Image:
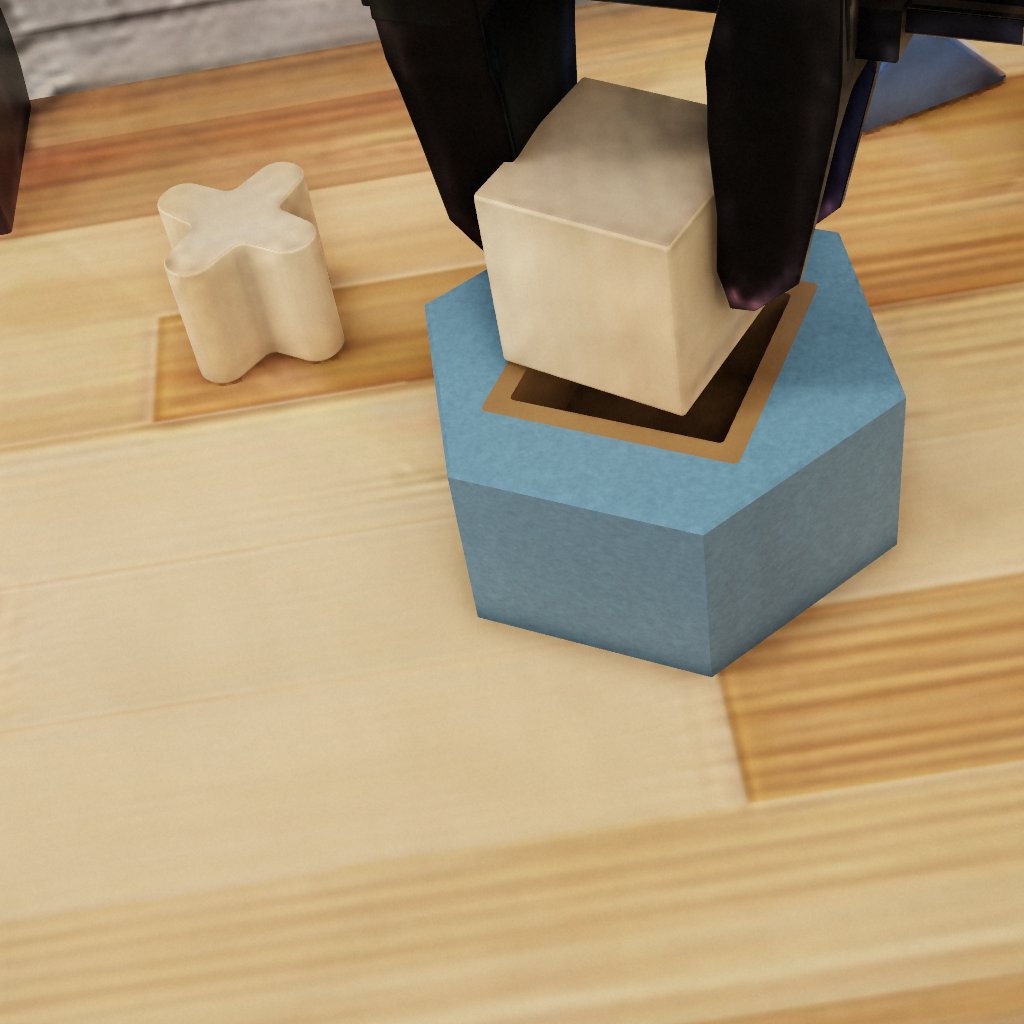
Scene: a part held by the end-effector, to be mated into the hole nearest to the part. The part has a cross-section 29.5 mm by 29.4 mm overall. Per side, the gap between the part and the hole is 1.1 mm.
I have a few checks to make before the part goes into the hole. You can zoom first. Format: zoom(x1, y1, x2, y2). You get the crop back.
zoom(320, 20, 900, 600)
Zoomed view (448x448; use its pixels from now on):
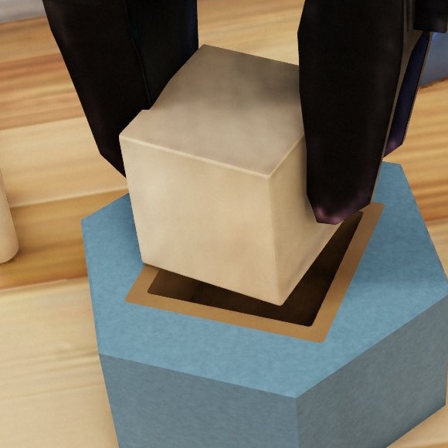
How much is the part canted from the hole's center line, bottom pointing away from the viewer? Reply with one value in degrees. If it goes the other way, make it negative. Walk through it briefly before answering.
If it were straight, the part would be seen about 49° from end-on
It's seen about 49° from end-on
Its upper end leans 49 - 49 = 0°
Answer: 0
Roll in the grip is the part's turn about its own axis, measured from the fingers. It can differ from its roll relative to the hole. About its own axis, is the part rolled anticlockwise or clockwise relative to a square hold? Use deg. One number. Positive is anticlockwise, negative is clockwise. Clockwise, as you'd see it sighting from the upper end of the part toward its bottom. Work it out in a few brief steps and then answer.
Across its bottom, its midline runs from [181, 215] to [319, 256]
Square in the fingers, that would run from [176, 222] to [323, 248]
So it's rolled about 8° clockwise
Answer: -8
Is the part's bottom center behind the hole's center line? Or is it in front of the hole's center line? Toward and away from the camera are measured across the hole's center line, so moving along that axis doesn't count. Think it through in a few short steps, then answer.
Bottom at [248, 235], hole at [256, 251]
Gap along the axis ≈ 0.5 mm
Pushed straight in, it lands at [248, 237]
Its miss has a component of 15.0 px away from the viewer
Scale that way ≈ 3.6 px/mm
Offset = 15.0 / 3.6 = 4.2 mm
Answer: behind
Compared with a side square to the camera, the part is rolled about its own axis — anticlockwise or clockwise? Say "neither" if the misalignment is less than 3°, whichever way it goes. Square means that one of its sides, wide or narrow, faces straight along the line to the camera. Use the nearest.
clockwise
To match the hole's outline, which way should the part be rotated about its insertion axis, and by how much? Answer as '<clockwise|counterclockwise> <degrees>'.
counterclockwise 9
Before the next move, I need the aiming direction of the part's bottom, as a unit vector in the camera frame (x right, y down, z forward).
[0.14, 0.67, 0.73]
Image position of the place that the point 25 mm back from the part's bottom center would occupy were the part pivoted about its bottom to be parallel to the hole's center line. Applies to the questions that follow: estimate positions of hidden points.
[238, 127]
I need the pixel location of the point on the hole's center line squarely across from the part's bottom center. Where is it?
[256, 249]
